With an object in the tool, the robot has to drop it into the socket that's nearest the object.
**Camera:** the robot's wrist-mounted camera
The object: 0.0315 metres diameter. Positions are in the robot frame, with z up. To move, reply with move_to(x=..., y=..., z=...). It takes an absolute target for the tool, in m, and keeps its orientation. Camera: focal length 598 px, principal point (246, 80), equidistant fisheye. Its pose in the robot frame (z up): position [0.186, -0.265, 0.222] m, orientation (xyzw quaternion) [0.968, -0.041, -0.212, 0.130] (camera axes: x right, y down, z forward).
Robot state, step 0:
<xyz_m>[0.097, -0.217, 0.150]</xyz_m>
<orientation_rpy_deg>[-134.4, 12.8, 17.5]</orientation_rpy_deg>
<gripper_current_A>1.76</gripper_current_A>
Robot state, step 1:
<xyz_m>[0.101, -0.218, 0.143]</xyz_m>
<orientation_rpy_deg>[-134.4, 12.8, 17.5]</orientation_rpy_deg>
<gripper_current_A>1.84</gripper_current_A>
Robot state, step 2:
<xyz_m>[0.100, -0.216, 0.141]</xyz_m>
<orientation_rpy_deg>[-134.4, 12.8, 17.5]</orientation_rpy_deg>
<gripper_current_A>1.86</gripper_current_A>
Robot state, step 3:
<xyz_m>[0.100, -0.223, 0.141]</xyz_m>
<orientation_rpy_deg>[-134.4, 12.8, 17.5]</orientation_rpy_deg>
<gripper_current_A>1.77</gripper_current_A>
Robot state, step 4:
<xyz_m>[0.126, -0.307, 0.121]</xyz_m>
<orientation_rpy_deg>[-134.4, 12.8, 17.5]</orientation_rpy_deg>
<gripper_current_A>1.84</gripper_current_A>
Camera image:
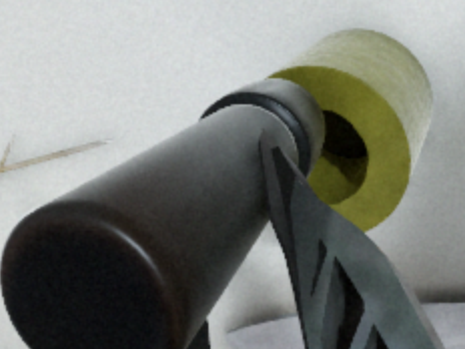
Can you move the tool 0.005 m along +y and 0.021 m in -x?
move_to(x=0.105, y=-0.302, z=0.121)
